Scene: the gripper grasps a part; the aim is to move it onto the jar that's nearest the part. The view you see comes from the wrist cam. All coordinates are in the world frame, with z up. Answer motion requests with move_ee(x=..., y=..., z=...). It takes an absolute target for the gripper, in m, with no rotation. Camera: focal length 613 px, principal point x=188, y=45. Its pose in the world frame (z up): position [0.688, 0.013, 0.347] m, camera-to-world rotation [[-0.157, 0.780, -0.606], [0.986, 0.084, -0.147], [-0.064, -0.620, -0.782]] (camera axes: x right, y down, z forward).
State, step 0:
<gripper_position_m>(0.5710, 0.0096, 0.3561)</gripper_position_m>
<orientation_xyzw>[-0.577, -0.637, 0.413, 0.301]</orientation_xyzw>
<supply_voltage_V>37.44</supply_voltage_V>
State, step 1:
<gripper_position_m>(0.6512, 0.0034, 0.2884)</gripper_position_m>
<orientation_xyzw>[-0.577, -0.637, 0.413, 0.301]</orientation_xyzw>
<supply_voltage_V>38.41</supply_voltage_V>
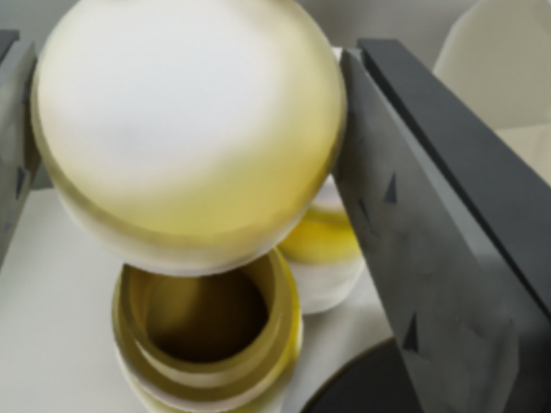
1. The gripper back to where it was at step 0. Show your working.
Now at (0.6512, 0.0034, 0.2884)
Move by (-0.0802, 0.0062, 0.0677)
x: 0.6512 - 0.0802 = 0.5710
y: 0.0034 + 0.0062 = 0.0096
z: 0.2884 + 0.0677 = 0.3561
Answer: move_ee(x=0.5710, y=0.0096, z=0.3561)
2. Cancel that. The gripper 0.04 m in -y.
move_ee(x=0.6512, y=-0.0366, z=0.2884)
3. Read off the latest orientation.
[-0.577, -0.637, 0.413, 0.301]
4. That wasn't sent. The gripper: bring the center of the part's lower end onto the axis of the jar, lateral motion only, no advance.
move_ee(x=0.6565, y=0.0043, z=0.2884)
